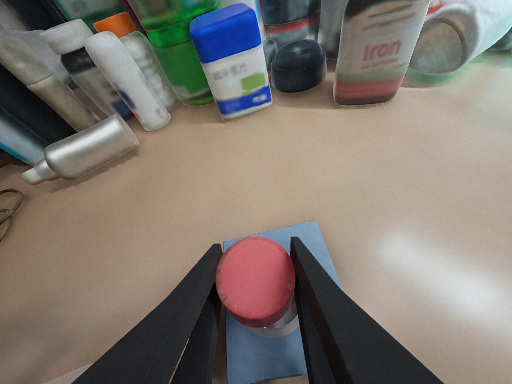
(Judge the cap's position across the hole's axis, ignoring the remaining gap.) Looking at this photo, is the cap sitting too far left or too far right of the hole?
It's sitting too far left.

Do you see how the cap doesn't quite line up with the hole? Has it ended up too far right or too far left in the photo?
It's ended up too far left.

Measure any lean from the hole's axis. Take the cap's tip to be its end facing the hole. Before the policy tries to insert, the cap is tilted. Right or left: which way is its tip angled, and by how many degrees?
Left, 9 degrees

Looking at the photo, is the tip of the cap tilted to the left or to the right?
To the left.

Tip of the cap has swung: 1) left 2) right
1

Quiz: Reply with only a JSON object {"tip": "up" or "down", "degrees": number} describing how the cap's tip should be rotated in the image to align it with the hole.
{"tip": "up", "degrees": 4}

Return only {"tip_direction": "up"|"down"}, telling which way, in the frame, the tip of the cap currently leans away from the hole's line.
{"tip_direction": "down"}

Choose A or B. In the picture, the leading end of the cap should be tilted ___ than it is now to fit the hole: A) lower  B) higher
B

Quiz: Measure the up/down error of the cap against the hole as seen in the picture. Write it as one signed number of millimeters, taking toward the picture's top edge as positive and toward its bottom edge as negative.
-1 mm

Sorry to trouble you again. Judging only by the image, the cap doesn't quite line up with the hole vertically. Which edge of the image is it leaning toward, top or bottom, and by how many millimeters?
Bottom, 1 mm
